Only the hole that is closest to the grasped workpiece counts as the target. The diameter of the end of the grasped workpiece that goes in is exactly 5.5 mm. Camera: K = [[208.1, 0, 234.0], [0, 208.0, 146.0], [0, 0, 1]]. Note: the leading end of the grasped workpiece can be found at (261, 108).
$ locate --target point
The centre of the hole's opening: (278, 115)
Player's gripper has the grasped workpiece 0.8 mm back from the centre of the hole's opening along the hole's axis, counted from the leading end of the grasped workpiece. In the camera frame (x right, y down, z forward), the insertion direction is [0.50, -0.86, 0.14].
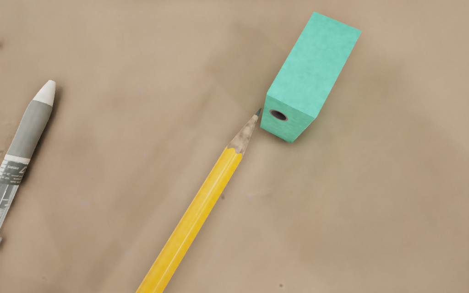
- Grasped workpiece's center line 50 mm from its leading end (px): (188, 227)
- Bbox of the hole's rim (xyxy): [271, 110, 286, 120]
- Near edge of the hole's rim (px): (280, 112)
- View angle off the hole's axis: 69°
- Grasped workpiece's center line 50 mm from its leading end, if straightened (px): (192, 227)
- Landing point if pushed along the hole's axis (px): (262, 106)

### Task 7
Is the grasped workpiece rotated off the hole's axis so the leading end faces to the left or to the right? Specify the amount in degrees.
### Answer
Right, 1°

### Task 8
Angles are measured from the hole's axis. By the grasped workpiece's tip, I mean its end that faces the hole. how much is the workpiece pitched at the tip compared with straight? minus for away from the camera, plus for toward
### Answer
-3°
